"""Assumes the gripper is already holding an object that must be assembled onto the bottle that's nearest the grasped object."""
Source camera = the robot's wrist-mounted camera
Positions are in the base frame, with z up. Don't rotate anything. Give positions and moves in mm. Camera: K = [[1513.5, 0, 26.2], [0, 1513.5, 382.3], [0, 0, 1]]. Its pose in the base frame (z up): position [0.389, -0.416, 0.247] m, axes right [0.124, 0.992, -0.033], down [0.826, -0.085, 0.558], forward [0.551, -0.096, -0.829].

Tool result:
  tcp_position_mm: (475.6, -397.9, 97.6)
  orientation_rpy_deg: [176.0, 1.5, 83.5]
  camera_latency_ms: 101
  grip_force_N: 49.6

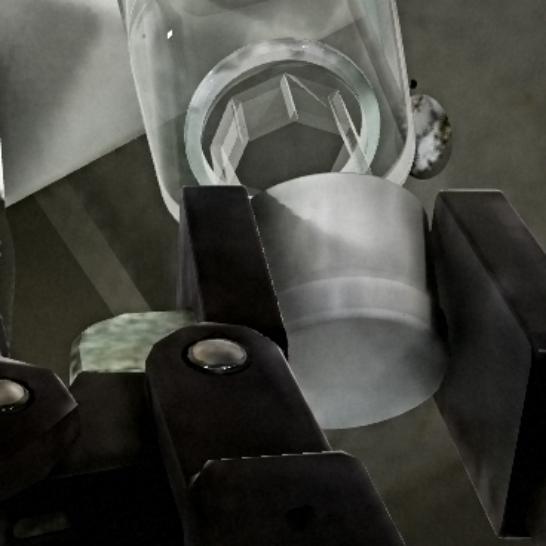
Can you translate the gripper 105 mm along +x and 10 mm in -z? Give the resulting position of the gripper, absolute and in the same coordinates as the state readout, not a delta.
(580.6, -397.9, 87.6)
